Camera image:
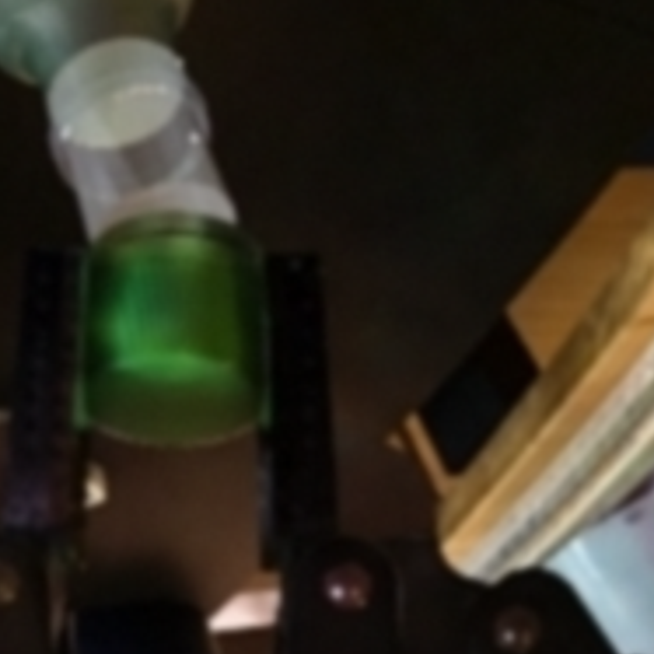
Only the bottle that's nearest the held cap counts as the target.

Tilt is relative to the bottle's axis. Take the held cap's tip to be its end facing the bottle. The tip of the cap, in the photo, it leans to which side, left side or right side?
right
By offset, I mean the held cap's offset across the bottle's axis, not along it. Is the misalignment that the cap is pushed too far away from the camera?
Yes
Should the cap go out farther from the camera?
No
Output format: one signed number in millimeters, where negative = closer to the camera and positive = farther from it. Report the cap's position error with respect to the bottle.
2.2
